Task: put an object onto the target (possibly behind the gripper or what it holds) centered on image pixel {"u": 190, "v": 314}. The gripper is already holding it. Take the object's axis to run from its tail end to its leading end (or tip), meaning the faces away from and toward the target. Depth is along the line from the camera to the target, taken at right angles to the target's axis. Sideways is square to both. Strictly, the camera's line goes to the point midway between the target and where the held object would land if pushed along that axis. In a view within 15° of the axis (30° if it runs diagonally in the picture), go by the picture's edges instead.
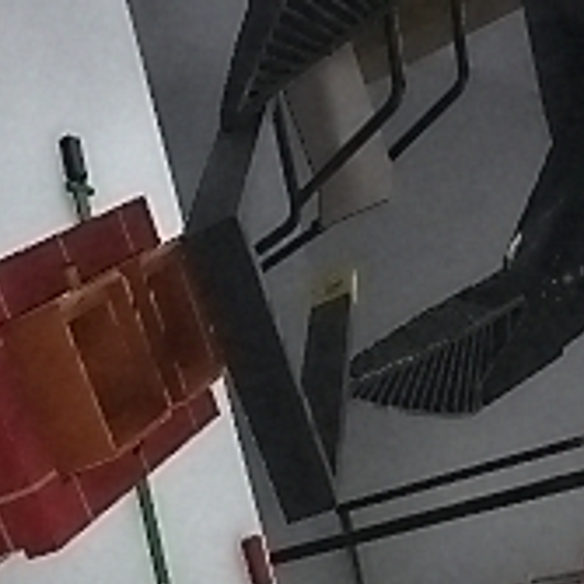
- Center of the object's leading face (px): (263,272)
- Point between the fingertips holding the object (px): (222,302)
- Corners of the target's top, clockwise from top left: (135,257), (193,226), (239,365), (188,405)
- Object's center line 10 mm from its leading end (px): (296,258)
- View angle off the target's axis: 65°
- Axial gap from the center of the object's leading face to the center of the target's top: 26 mm
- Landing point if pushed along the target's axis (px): (186,306)
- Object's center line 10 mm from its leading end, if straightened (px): (294,258)
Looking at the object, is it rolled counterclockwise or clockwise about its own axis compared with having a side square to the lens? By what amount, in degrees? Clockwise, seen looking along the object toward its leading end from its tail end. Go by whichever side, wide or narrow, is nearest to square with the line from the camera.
Counterclockwise, 17°
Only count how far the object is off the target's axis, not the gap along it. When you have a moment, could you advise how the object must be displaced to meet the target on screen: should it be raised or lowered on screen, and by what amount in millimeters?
Lowered, 3 mm
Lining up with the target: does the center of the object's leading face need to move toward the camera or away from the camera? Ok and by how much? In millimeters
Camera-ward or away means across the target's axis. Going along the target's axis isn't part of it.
Unclear from this view: somewhere between 4 mm toward and 7 mm away. I'd look again from closer, or from another side.
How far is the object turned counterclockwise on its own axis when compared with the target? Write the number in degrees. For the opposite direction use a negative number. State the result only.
+13
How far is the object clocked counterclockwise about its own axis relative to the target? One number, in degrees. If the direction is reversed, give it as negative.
+13
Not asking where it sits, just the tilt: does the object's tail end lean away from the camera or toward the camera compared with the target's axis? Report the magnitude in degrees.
Away, 11°
